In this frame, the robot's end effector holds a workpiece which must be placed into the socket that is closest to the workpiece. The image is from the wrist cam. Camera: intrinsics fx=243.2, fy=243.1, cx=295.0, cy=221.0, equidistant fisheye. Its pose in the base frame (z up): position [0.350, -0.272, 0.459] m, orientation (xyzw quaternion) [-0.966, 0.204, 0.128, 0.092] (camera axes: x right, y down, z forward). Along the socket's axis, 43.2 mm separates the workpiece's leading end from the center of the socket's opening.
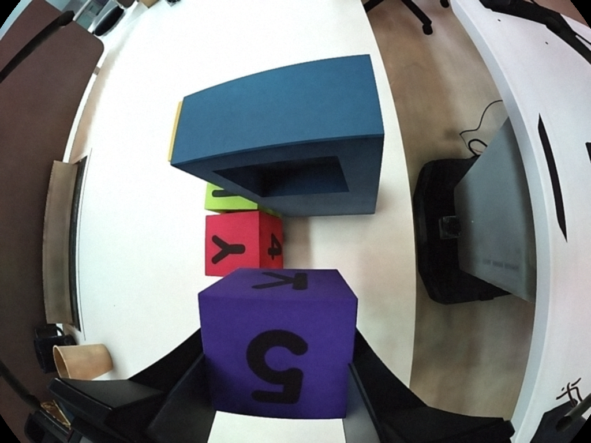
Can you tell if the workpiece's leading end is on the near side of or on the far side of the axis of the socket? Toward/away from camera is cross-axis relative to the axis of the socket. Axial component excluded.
near side
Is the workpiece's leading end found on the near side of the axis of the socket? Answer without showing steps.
yes
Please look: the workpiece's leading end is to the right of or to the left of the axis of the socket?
left
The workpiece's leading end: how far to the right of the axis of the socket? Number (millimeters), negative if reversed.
-3
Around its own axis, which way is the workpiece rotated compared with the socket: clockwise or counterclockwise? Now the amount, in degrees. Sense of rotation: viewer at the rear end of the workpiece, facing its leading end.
clockwise, 15 degrees
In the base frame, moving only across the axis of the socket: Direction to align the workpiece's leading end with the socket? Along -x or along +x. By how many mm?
-x, 1 mm
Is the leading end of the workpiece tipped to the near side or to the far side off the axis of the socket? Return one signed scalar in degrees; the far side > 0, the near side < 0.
-7
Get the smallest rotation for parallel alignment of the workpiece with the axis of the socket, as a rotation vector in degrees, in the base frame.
[-6, 2, 2]
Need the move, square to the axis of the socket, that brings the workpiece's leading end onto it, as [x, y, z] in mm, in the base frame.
[-1.0, 0.4, -11.5]
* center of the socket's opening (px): (289, 181)
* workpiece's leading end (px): (282, 279)
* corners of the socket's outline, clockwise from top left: (211, 171), (337, 155), (349, 191), (262, 197)
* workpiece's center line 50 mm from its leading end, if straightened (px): (282, 389)
